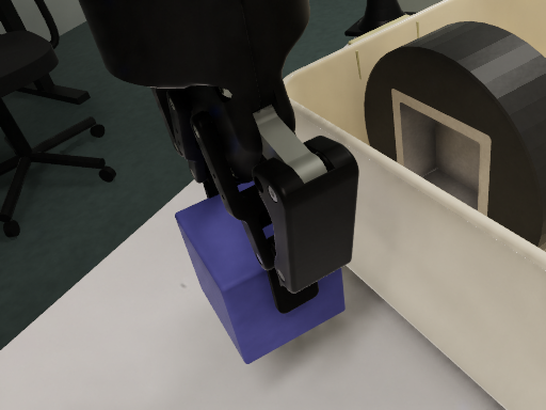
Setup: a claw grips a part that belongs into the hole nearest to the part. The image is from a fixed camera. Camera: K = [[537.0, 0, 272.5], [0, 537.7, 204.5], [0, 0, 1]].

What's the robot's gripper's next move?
Turn the part 4.1° counterclockwise, as seen from its rear end. Shift the part 0.7 mm up in the image and 2.4 mm closer to the camera. Then slide it straight in.
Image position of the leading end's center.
[311, 237]
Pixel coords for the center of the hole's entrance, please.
[437, 166]
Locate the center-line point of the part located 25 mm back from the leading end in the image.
[269, 258]
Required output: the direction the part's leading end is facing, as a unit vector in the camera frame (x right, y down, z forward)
[0.87, -0.41, 0.27]
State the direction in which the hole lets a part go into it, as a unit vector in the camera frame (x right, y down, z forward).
[0.86, -0.45, 0.26]
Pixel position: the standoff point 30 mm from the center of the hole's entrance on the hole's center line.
[394, 190]
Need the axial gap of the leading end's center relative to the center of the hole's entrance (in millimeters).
83.9
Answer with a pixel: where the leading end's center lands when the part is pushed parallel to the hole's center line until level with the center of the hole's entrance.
[436, 169]
